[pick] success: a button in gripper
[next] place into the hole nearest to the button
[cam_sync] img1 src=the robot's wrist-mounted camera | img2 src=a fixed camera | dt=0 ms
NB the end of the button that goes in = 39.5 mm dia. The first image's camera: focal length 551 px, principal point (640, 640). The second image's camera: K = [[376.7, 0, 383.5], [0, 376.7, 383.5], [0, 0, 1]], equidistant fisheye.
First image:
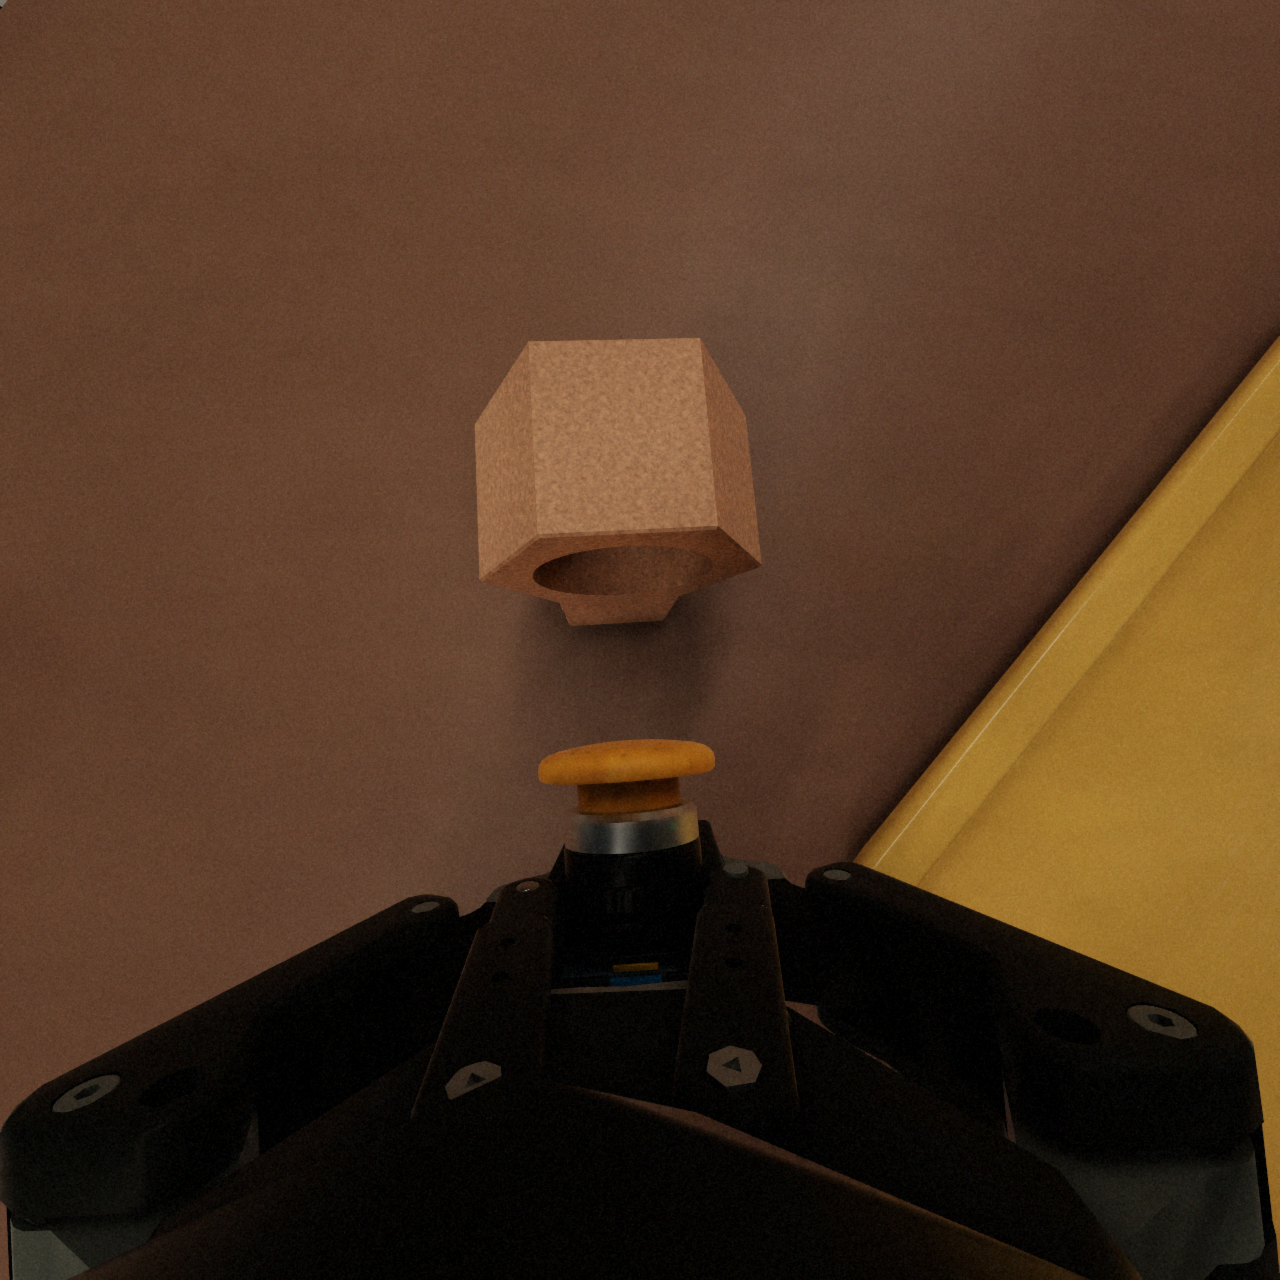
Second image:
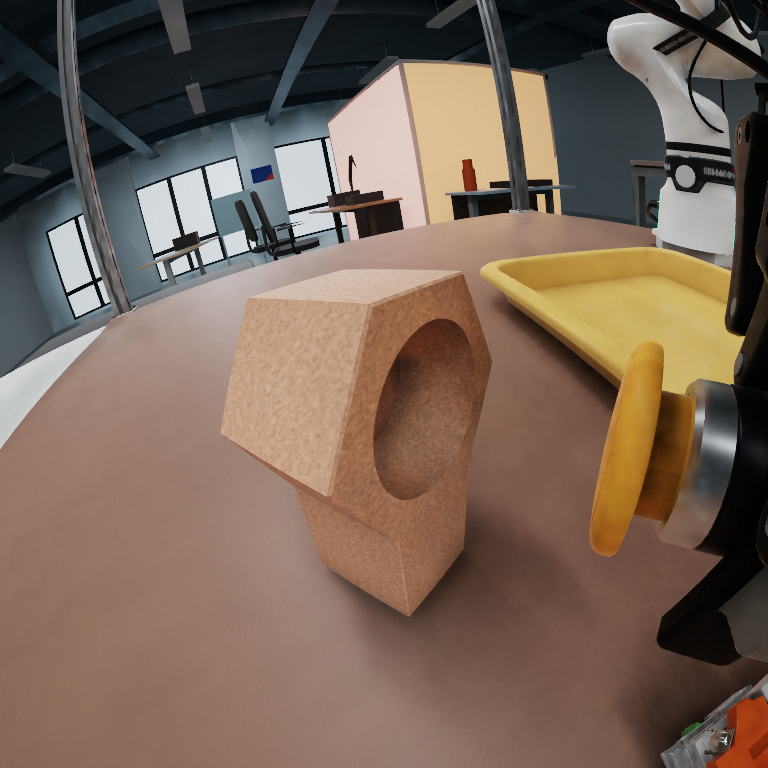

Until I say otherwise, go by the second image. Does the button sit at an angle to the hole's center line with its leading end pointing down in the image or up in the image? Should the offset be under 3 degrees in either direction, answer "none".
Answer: none

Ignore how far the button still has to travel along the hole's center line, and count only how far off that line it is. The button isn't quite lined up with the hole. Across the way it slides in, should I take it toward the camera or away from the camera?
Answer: away

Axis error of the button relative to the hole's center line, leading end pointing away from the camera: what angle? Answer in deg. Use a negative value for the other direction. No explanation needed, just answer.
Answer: 1

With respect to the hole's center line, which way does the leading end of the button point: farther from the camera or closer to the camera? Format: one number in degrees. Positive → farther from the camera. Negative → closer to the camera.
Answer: 1
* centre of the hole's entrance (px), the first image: (623, 574)
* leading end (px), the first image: (625, 740)
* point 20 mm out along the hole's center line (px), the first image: (629, 654)
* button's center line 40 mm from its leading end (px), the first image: (638, 928)
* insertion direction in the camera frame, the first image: [-0.07, -0.99, 0.14]
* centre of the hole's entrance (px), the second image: (433, 412)
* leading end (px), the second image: (605, 443)
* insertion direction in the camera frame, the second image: [-0.78, -0.19, 0.60]
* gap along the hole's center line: 40.0 mm
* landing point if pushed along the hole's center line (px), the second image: (427, 398)
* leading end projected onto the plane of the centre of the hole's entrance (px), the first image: (613, 569)
